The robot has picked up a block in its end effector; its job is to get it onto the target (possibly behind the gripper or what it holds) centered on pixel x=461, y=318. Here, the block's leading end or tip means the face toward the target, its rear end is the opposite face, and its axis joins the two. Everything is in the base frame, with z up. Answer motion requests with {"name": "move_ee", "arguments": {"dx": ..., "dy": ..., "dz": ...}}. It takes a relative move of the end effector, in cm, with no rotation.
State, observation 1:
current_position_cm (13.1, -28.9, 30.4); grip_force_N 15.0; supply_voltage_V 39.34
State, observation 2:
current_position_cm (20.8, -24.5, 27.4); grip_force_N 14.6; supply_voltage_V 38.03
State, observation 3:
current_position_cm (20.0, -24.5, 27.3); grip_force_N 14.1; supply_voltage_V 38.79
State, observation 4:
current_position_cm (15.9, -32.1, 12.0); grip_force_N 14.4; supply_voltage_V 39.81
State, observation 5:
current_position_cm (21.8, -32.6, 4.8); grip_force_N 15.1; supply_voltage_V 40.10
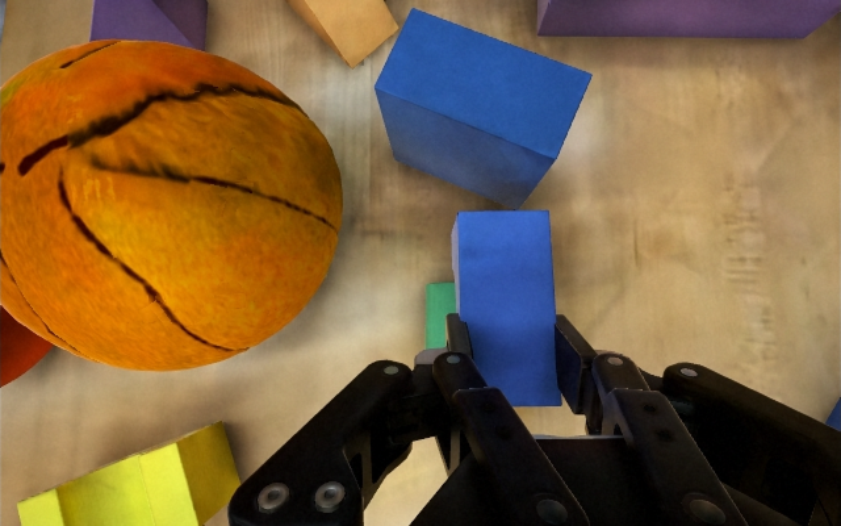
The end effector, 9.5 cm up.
{"name": "move_ee", "arguments": {"dx": 0.0, "dy": 0.0, "dz": 9.5}}
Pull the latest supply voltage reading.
40.10 V
